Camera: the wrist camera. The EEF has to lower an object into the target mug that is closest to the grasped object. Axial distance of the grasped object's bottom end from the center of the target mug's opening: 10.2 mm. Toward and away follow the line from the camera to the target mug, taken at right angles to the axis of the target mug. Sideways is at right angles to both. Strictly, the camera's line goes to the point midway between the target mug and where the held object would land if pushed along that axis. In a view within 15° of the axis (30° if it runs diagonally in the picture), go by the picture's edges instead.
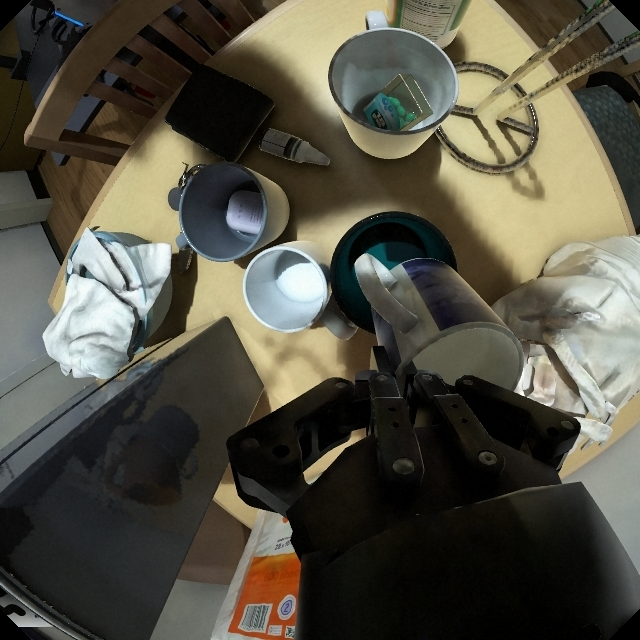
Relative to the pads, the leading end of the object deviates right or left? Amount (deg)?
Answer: Left, 0.5°

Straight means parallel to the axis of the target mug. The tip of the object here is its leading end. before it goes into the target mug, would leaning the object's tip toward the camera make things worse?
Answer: yes

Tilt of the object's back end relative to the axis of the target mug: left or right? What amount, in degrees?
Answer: Right, 1.2°

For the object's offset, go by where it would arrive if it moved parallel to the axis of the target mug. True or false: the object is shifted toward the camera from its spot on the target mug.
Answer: False

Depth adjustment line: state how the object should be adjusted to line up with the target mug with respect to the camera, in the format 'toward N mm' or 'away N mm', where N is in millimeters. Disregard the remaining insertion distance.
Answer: toward 24.3 mm

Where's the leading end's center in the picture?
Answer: [419, 304]

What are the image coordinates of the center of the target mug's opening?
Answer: [395, 277]

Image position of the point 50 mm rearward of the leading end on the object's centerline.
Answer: [438, 340]

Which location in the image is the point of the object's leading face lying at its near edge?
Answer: [400, 262]

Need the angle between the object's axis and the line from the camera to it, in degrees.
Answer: 31.6°

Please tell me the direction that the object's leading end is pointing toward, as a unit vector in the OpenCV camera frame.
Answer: [0.03, -0.51, 0.86]

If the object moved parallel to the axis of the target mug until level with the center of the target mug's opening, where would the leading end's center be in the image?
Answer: [417, 300]
